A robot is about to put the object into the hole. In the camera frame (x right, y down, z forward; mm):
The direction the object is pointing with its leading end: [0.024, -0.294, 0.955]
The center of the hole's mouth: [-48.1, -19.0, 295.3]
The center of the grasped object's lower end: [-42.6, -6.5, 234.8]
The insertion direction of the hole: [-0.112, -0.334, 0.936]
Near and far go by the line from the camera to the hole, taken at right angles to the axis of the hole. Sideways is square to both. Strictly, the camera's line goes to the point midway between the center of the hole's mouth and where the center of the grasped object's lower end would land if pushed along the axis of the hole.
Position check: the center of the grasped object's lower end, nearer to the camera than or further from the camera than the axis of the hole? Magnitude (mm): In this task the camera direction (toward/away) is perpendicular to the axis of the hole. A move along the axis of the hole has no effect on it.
8 mm nearer
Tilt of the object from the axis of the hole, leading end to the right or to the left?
right
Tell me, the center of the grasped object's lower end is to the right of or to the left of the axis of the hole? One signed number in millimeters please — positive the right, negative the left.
-3
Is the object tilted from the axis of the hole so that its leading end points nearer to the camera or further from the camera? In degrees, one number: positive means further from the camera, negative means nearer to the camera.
+0.8
